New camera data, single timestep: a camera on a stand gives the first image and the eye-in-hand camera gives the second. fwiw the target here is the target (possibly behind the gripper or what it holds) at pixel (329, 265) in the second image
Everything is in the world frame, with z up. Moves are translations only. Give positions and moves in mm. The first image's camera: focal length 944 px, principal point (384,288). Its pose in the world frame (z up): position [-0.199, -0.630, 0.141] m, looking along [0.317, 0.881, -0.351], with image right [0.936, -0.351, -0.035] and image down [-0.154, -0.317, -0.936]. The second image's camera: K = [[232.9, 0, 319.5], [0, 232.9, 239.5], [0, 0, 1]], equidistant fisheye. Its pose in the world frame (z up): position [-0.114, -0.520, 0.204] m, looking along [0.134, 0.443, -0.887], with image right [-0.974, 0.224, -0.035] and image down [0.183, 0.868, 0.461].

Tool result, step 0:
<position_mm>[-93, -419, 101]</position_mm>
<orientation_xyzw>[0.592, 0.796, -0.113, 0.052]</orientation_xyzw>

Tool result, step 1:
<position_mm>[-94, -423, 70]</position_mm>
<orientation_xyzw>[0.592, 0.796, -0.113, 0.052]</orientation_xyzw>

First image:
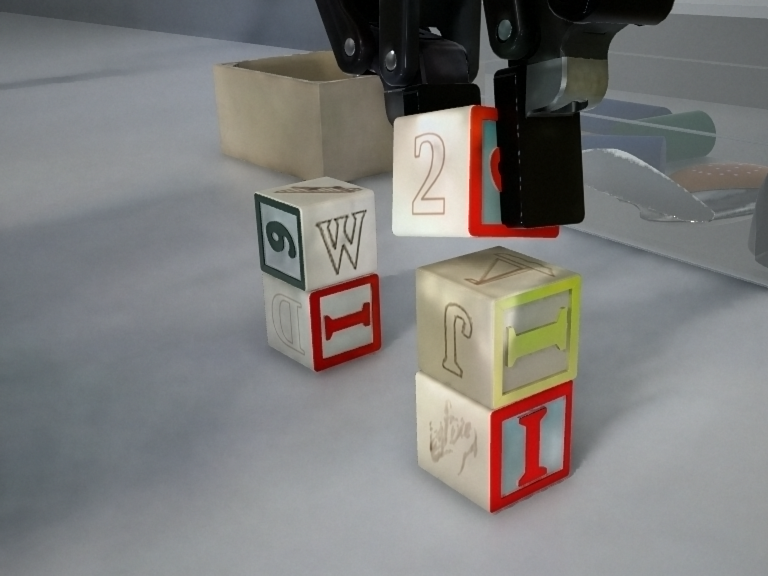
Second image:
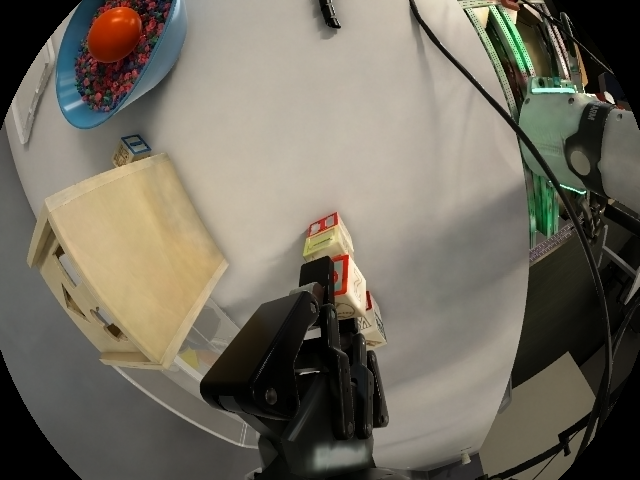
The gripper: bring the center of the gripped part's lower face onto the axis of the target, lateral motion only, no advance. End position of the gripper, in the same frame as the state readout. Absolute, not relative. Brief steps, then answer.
Now at [-94, -423, 70]
Move by [6, -1, 0]
x: -94 + 6 = -88
y: -423 - 1 = -424
z: 70 + 0 = 70
=> [-88, -424, 70]

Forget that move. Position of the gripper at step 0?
[-93, -419, 101]
